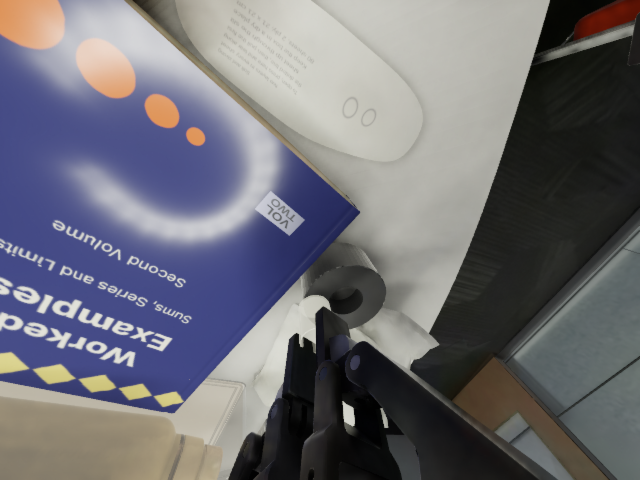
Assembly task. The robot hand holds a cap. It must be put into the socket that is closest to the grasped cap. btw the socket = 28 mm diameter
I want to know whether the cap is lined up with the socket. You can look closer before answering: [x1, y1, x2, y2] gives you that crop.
[210, 200, 390, 380]
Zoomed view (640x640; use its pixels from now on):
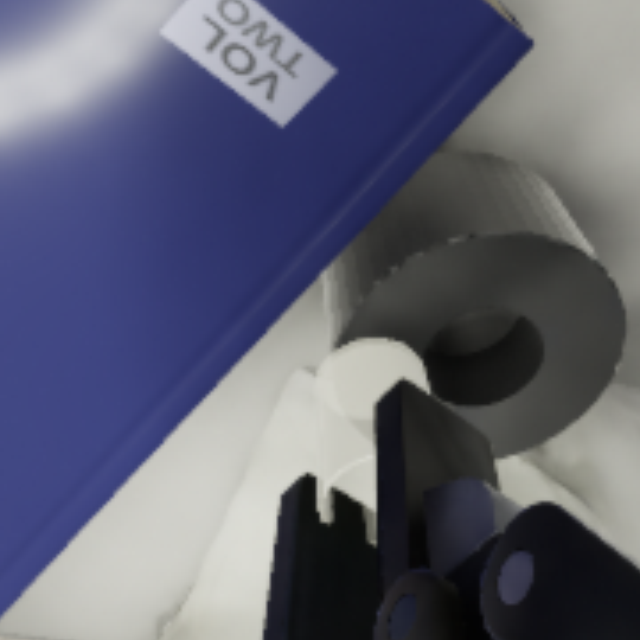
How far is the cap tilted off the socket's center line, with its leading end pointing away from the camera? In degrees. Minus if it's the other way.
-0.3
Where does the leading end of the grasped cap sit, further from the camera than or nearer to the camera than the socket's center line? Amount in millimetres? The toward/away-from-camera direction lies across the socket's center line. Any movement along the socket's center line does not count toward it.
10.6 mm nearer
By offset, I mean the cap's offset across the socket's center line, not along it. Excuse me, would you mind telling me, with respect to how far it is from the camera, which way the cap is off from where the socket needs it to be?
Too near the camera
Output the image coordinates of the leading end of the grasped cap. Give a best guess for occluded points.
[369, 378]
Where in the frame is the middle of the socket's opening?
[483, 359]
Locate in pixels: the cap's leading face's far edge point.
[382, 416]
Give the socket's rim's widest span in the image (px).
126
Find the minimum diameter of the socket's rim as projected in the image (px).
93
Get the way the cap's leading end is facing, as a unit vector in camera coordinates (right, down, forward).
[-0.12, -0.45, 0.89]
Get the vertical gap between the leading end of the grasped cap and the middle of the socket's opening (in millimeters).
7.4
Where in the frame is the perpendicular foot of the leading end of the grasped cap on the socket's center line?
[491, 384]
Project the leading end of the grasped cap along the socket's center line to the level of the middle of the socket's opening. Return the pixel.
[365, 353]
